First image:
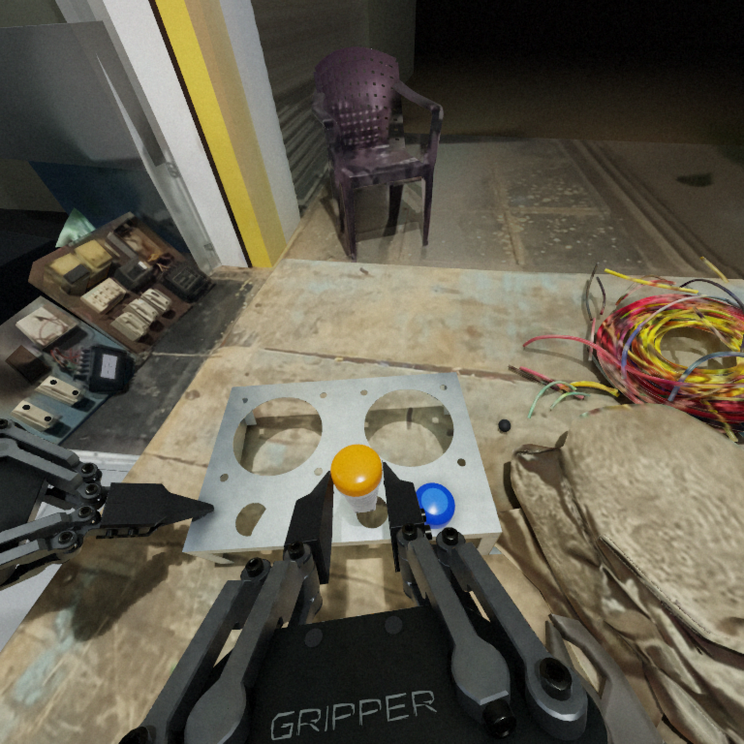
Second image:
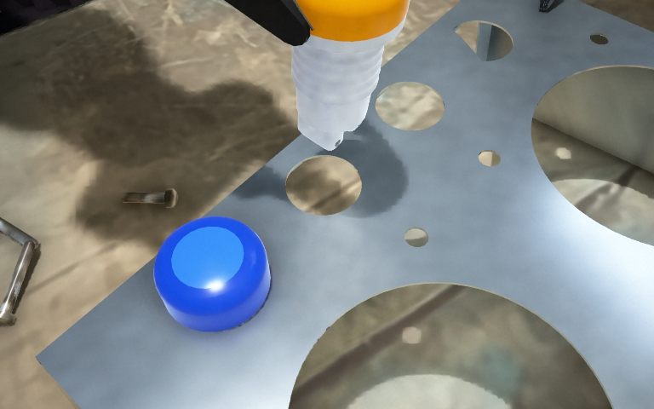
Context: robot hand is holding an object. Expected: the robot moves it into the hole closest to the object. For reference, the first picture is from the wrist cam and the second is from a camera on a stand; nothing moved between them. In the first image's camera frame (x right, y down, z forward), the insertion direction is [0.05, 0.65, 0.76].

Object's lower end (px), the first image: [364, 503]
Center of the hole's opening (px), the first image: [372, 511]
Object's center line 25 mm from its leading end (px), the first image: [360, 485]
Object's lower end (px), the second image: [329, 129]
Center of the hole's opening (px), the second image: [323, 184]
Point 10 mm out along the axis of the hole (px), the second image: [322, 161]
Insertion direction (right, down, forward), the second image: [0.02, 0.59, 0.81]
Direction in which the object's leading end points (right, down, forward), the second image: [-0.06, 0.56, 0.83]
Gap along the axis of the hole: 18.3 mm
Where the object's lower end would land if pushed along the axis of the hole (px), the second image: [330, 173]
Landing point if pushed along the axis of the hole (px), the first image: [366, 513]
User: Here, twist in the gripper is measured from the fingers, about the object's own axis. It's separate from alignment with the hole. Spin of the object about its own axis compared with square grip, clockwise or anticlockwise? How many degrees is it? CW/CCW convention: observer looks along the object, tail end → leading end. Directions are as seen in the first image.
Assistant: Clockwise, 2 degrees
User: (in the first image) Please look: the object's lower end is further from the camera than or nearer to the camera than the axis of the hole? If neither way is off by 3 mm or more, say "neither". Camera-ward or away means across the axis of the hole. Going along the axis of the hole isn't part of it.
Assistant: neither
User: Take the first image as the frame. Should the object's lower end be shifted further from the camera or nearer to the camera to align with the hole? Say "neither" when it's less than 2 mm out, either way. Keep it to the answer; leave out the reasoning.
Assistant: neither
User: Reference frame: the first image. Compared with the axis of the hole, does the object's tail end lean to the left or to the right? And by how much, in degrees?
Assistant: Left, 1 degree
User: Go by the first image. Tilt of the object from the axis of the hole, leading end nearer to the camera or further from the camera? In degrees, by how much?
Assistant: Nearer, 5 degrees
